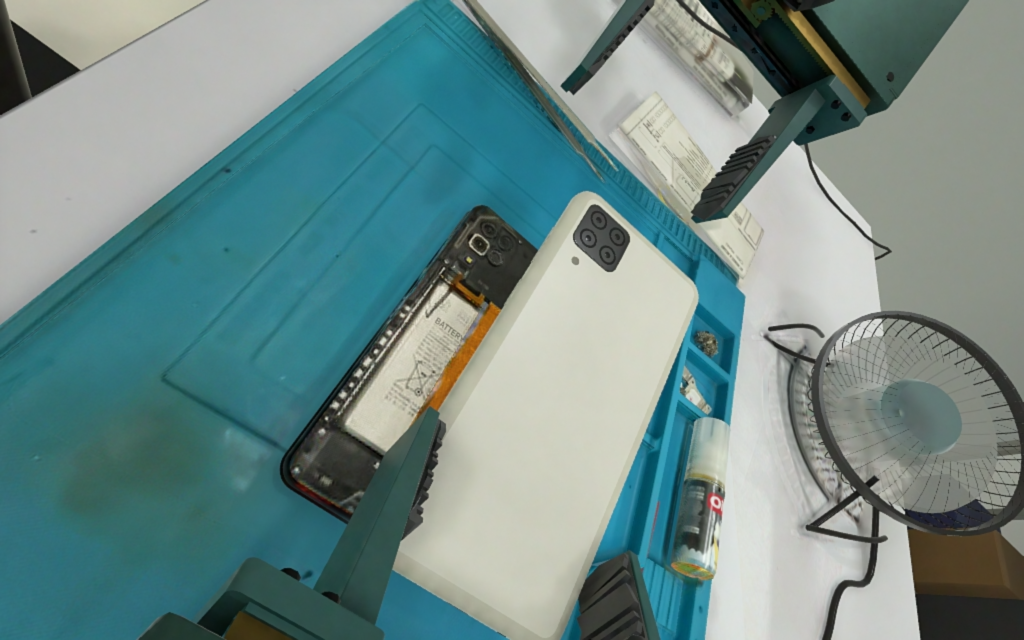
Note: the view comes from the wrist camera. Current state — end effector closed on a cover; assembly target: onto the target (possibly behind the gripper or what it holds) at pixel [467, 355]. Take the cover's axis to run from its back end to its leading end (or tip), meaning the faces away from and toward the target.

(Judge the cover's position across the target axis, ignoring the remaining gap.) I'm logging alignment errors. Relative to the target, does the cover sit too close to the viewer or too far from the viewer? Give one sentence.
It sits too far from the viewer.

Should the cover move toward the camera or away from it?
toward

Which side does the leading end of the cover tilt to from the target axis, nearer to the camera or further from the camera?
Further

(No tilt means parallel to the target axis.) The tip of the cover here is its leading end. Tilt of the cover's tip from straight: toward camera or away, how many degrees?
Away, 9°

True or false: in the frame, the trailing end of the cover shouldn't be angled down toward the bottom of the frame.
True

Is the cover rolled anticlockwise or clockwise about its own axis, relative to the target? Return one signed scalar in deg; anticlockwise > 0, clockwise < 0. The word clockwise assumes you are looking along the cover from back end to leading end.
0
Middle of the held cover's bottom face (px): (562, 390)
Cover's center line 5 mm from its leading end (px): (569, 389)
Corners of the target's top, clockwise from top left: (480, 197), (582, 286), (449, 580), (275, 472)
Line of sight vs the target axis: 34°
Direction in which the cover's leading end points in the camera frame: [-0.45, 0.23, 0.86]
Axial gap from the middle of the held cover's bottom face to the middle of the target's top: 38.7 mm
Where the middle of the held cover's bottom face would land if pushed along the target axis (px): (510, 411)
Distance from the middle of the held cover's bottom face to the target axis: 31.9 mm
